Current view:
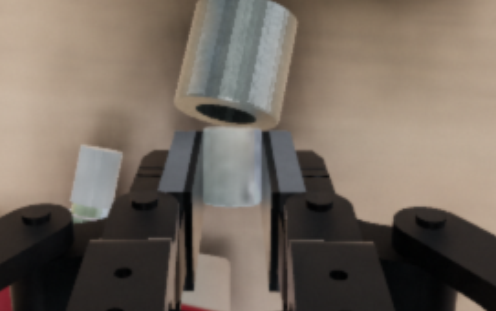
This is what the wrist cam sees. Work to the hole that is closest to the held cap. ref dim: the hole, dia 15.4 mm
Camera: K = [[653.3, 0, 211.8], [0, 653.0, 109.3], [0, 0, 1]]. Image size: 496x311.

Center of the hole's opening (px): [225, 114]
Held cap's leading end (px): [232, 127]
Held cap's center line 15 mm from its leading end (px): [231, 188]
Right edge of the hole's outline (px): [256, 120]
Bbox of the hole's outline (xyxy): [195, 104, 256, 123]
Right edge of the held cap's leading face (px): [261, 127]
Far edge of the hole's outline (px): [224, 121]
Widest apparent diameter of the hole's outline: 62 px
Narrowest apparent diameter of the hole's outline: 15 px
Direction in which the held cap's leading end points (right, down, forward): [0.01, -1.00, 0.00]
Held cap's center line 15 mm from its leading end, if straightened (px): [219, 187]
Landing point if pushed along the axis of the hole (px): [234, 114]
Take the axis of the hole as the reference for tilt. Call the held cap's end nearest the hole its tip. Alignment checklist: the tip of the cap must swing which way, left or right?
right
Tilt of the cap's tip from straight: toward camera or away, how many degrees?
Toward, 15°
